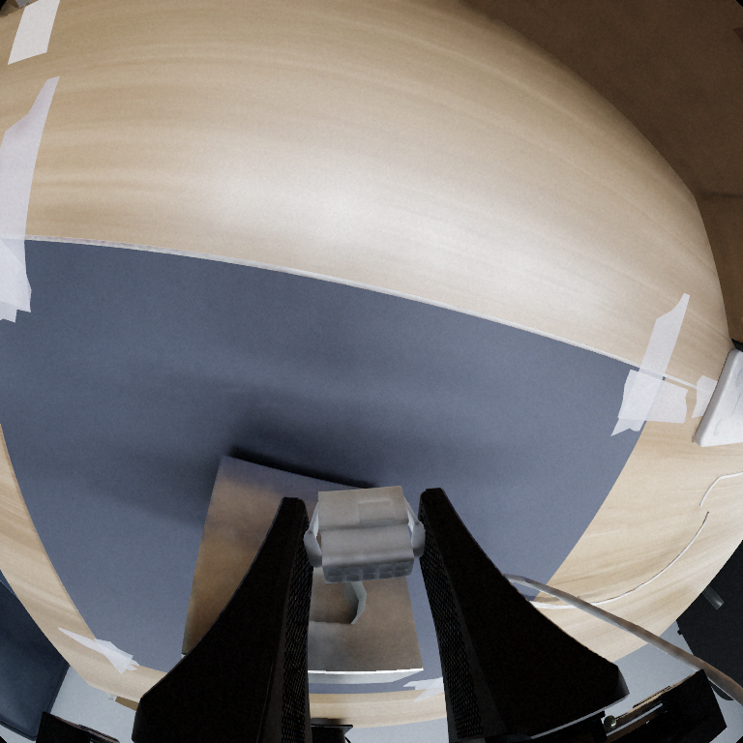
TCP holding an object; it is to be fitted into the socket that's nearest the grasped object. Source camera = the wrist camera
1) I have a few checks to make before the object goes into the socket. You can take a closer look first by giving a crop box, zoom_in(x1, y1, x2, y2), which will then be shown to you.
zoom_in(220, 500, 450, 730)
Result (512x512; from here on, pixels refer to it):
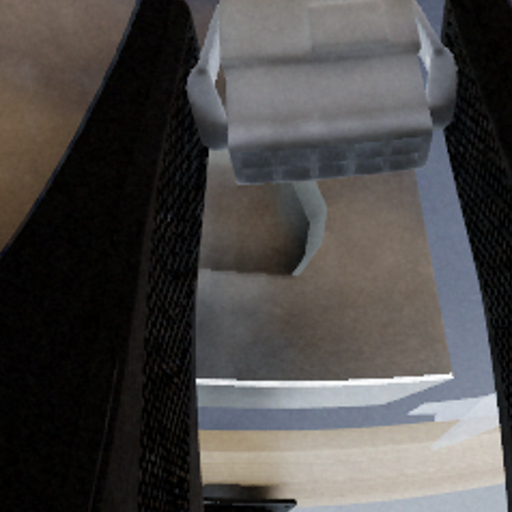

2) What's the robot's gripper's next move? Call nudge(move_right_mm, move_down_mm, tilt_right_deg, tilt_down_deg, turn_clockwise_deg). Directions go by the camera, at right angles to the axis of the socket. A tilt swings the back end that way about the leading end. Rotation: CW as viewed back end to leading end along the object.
nudge(-3.6, -1.4, 24, -1, 0)

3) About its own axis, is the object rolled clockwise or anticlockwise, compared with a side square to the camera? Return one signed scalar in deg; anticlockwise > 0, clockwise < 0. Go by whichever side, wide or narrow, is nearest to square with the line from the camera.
4
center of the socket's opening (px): (215, 186)
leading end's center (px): (322, 100)
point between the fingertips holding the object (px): (319, 30)
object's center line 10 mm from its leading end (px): (321, 58)
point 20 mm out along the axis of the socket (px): (258, 133)
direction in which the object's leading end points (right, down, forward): [0.00, 0.85, 0.52]
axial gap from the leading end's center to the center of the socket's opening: 34.4 mm
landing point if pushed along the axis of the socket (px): (236, 198)
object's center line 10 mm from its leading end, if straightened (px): (355, 61)
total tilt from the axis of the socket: 24 degrees
